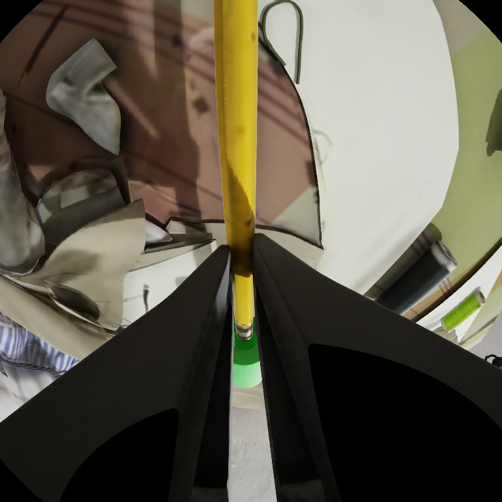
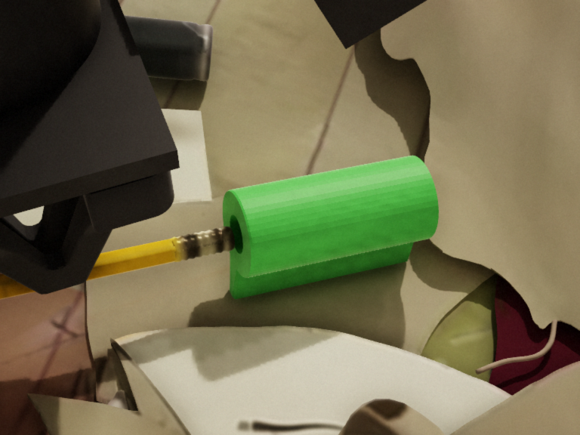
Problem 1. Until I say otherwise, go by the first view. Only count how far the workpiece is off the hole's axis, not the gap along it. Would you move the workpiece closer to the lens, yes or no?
Yes
